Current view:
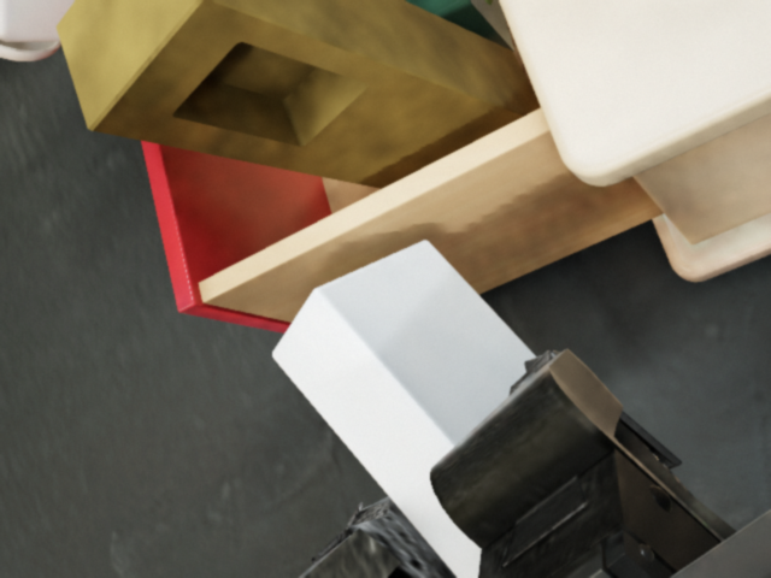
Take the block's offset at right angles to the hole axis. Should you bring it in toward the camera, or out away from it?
In toward the camera
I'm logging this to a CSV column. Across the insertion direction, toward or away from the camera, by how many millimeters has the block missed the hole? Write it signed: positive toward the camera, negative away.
-3.7
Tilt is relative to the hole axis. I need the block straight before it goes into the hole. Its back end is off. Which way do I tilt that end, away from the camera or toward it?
Toward the camera.
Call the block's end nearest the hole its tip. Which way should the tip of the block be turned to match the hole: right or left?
Right
